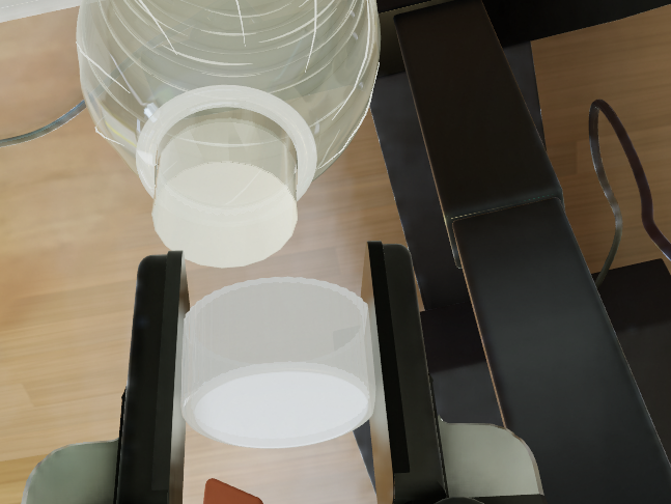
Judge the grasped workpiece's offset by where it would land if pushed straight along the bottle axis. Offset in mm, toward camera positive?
-4.9 mm
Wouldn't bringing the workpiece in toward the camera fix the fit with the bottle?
Yes
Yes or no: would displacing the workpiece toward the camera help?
Yes
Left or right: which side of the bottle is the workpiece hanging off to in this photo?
right
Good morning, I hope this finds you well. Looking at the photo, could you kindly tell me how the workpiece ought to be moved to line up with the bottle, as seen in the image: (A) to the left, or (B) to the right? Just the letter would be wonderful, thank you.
A
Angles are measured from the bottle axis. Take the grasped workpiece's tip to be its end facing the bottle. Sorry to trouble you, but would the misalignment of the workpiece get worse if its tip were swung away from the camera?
No
